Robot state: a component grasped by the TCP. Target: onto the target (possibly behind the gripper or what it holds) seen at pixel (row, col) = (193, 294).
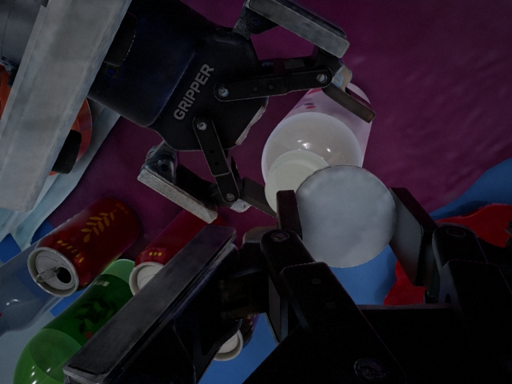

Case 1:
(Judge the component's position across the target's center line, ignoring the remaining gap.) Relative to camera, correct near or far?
Far
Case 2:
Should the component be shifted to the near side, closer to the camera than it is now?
No
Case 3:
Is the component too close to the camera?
Yes.
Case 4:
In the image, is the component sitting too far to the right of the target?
Yes
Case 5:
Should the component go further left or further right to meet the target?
left
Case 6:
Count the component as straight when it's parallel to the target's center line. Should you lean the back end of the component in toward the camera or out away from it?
away
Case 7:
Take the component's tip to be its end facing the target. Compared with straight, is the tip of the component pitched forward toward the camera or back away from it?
The tip is pitched back away from the camera.
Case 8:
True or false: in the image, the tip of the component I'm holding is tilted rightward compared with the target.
False
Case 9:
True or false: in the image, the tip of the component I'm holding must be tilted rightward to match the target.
True
